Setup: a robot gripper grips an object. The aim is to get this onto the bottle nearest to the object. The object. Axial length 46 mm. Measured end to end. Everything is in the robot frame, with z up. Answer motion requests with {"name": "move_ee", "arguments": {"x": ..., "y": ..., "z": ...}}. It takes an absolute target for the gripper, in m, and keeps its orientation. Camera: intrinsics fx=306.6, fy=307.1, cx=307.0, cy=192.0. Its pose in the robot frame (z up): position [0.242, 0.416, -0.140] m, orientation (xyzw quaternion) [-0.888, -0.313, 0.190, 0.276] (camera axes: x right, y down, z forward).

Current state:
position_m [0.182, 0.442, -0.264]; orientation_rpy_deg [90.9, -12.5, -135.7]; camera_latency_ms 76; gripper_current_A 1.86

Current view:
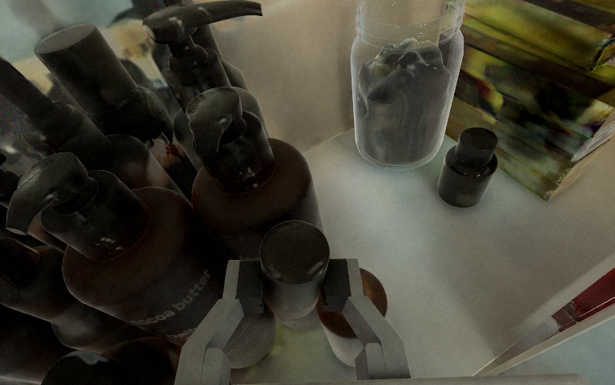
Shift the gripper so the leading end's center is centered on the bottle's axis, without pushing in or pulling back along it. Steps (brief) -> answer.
Now at [0.182, 0.442, -0.264]
Move by [0.015, 0.024, 0.000]
x: 0.182 + 0.015 = 0.197
y: 0.442 + 0.024 = 0.466
z: -0.264 + 0.000 = -0.264
=> {"name": "move_ee", "arguments": {"x": 0.197, "y": 0.466, "z": -0.264}}
